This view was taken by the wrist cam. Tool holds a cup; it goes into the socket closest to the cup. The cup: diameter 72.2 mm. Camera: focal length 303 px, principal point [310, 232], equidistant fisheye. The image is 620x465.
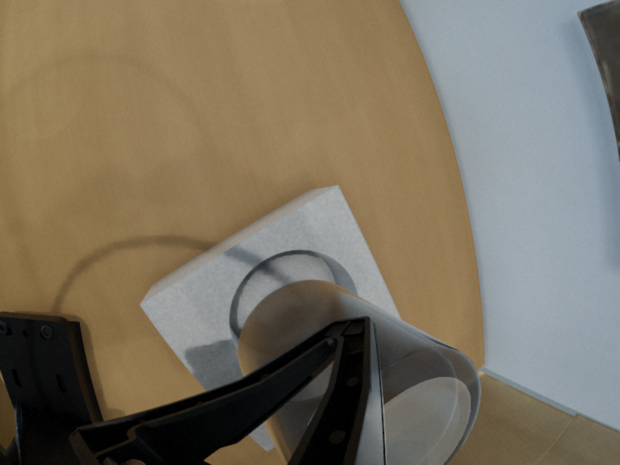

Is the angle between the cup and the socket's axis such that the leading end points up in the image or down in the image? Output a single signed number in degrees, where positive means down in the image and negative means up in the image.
0
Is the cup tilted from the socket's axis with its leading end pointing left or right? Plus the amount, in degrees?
1° left
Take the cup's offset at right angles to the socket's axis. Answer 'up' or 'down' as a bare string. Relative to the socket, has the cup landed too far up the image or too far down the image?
down
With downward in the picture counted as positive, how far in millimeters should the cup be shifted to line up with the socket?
-10.9 mm
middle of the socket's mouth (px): [298, 317]
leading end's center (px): [307, 347]
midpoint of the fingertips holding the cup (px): [388, 398]
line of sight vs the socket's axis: 26°
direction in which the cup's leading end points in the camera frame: [-0.36, -0.06, 0.93]
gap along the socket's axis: 1.59 cm
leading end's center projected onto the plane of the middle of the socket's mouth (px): [298, 335]
